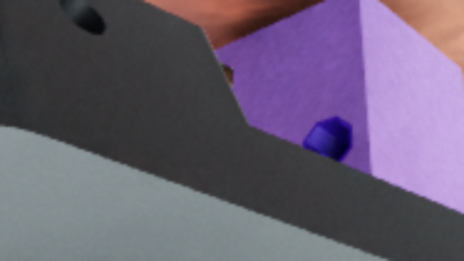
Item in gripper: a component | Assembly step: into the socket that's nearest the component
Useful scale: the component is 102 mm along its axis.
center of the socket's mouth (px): (327, 143)
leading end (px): (219, 84)
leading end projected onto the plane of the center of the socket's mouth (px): (320, 154)
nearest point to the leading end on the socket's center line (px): (226, 73)
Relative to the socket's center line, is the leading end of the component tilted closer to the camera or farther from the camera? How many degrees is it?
closer, 5°
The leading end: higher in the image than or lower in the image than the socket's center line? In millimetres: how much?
lower, 2.3 mm
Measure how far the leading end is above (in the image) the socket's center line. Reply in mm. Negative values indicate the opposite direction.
-2.3
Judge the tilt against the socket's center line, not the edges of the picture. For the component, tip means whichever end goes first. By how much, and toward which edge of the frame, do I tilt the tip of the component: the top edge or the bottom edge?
8° toward the bottom edge
